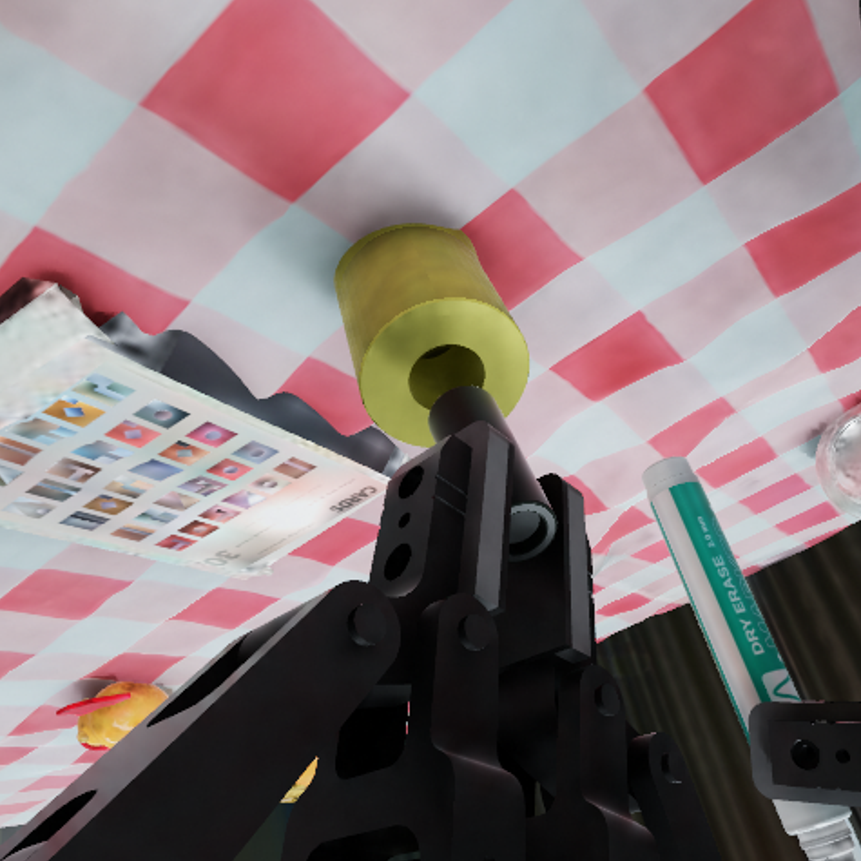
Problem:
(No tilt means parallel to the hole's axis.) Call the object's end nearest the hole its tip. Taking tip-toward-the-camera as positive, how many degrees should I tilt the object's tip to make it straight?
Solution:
5 degrees

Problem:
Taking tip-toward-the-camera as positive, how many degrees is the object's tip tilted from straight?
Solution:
-5 degrees

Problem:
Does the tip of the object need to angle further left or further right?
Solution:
Further right

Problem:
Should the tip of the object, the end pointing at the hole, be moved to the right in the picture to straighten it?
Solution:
Yes

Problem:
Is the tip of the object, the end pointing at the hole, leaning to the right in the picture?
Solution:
No
